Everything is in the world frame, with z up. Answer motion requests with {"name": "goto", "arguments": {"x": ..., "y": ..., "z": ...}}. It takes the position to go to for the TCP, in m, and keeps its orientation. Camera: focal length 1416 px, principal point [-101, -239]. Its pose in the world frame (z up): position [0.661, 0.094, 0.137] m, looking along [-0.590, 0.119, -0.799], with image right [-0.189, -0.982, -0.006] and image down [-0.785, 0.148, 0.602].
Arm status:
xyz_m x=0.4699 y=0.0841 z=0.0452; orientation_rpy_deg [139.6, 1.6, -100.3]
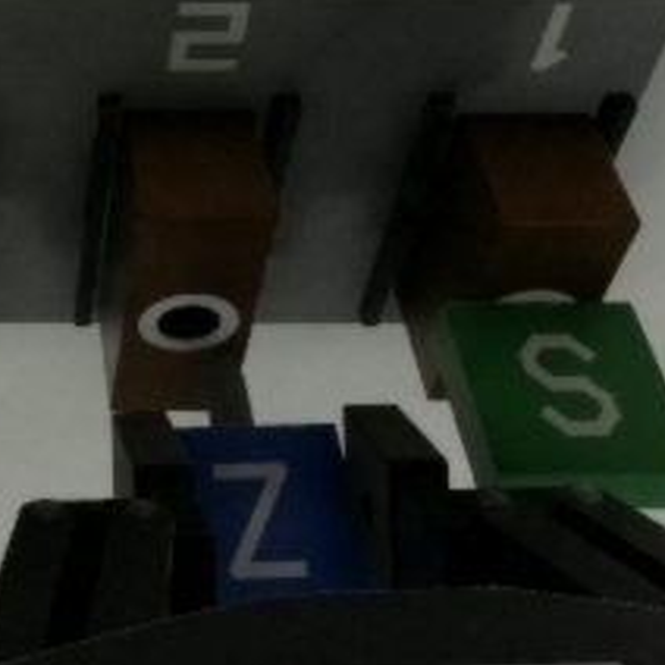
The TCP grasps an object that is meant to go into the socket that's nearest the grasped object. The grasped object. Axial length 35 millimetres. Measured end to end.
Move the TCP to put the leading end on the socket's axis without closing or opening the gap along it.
{"name": "goto", "arguments": {"x": 0.4789, "y": 0.0877, "z": 0.0452}}
